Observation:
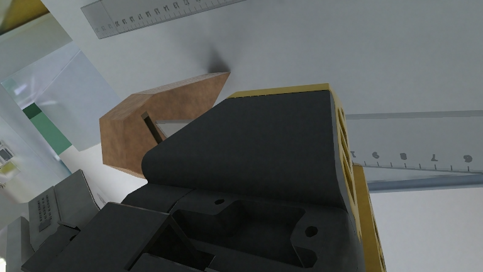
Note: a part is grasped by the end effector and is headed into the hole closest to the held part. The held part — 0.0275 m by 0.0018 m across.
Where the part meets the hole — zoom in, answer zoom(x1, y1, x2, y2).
zoom(110, 100, 210, 200)
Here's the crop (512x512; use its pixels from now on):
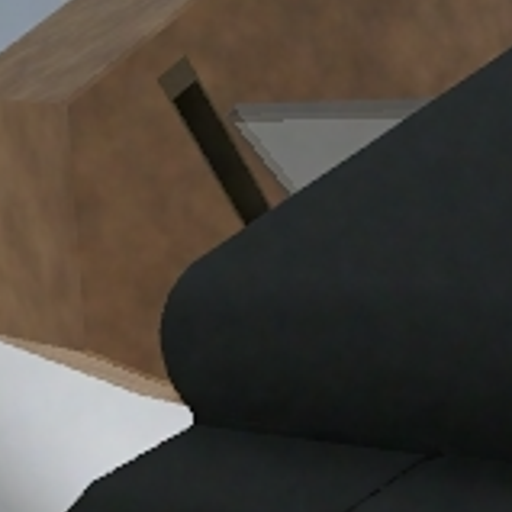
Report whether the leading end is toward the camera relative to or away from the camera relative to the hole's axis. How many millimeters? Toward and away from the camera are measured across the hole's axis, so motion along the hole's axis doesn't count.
Away, 6.3 mm
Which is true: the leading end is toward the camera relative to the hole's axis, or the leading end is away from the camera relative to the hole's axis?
Away
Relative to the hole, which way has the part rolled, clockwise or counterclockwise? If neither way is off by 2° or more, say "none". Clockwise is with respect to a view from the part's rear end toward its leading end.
Counterclockwise
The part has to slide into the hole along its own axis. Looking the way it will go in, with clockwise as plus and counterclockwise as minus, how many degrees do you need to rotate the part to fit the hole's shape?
+8°
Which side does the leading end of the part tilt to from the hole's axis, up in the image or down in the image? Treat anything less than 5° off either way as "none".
none
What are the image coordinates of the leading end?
(296, 198)
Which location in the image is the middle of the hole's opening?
(247, 199)
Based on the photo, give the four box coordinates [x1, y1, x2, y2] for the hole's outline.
[172, 79, 317, 312]
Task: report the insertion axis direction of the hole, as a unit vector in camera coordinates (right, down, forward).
[-0.79, -0.07, 0.62]
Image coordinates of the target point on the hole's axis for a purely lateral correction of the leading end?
(251, 200)
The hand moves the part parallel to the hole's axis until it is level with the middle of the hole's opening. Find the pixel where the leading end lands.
(293, 198)
